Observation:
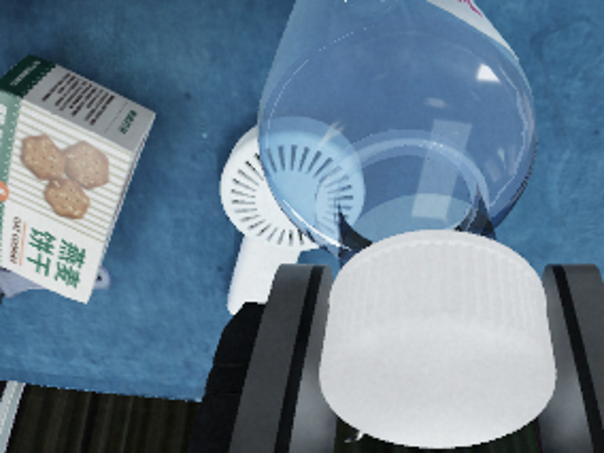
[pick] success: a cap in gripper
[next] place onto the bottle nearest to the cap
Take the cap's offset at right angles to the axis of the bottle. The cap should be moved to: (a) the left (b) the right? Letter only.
a
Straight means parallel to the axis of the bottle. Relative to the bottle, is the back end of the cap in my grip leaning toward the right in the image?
No
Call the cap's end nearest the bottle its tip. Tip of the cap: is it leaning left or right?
Right.
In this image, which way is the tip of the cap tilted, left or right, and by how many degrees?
Right, 8 degrees
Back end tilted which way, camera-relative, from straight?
Toward the camera.
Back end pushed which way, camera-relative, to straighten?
Away from the camera.
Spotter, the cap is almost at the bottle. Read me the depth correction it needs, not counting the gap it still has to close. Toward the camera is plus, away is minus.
+0.7 mm
